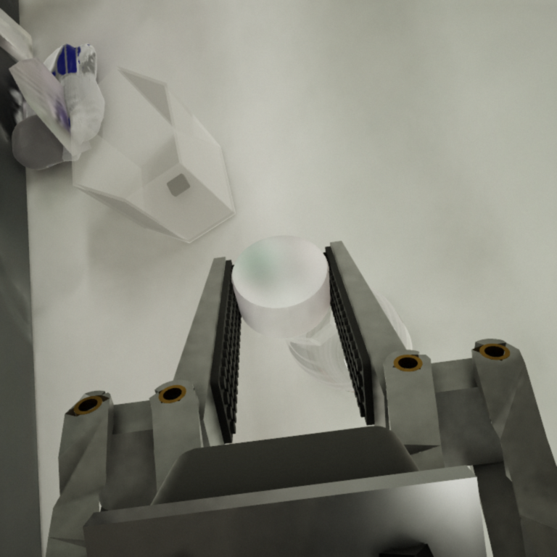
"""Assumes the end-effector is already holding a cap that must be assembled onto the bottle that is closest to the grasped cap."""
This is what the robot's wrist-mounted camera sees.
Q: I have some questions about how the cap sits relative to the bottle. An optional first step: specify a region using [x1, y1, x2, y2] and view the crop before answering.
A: [190, 220, 360, 390]
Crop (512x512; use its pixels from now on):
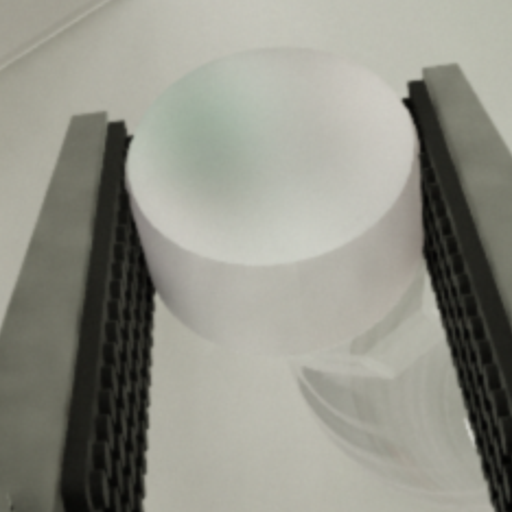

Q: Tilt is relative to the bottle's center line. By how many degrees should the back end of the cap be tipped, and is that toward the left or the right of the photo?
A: 9°, toward the left.

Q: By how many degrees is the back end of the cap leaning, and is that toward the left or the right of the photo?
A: 9°, toward the right.

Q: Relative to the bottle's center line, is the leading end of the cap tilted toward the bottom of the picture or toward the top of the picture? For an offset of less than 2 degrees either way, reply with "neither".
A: down

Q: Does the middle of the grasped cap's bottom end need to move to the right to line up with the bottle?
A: yes

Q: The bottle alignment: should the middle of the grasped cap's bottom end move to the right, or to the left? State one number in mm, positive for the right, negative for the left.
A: 3
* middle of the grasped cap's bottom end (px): [285, 248]
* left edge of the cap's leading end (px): [153, 242]
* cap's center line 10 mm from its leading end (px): [277, 196]
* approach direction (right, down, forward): [0.29, 0.23, 0.93]
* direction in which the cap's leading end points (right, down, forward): [0.10, 0.64, 0.76]
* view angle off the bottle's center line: 18 degrees
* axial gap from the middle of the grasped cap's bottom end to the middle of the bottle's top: 12 mm
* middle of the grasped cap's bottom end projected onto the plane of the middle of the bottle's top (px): [312, 265]
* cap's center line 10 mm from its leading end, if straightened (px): [261, 232]
